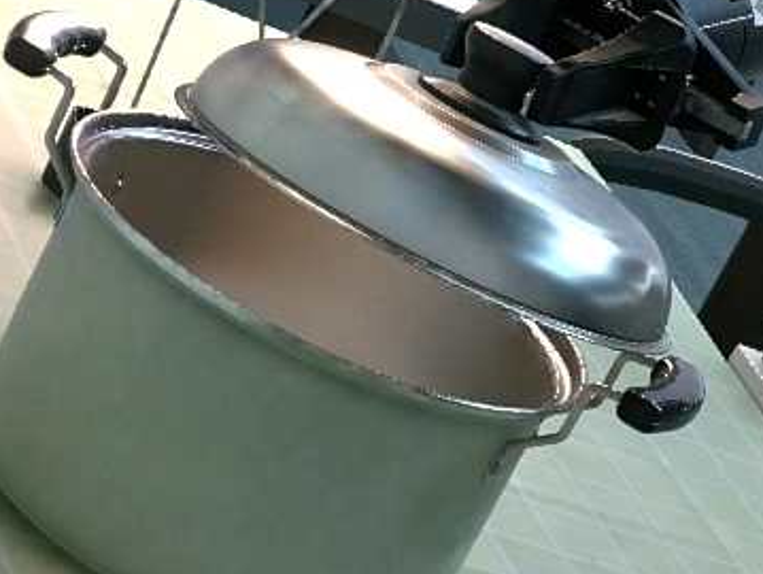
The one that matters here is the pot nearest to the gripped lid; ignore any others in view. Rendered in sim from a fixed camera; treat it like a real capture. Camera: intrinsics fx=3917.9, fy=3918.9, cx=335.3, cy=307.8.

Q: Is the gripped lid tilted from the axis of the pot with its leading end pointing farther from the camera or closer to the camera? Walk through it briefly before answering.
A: If it were straight, the gripped lid would be seen about 74° from end-on
It's seen about 81° from end-on
Its rear end leans 81 - 74 = 7° farther from the camera, so its leading end points closer to the camera
Answer: Closer
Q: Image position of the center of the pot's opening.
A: [333, 254]
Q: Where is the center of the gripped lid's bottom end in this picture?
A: [422, 218]
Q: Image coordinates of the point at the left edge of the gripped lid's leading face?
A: [175, 90]
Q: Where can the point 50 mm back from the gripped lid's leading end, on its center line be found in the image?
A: [481, 105]
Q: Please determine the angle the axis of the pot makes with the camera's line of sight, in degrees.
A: 73 degrees
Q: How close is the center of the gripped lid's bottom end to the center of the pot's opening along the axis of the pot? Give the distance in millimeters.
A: 32.5 mm
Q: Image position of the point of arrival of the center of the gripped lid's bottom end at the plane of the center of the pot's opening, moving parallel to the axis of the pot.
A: [385, 289]
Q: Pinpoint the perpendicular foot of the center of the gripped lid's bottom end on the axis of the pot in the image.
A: [369, 183]
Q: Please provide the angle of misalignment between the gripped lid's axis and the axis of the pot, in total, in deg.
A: 7 degrees
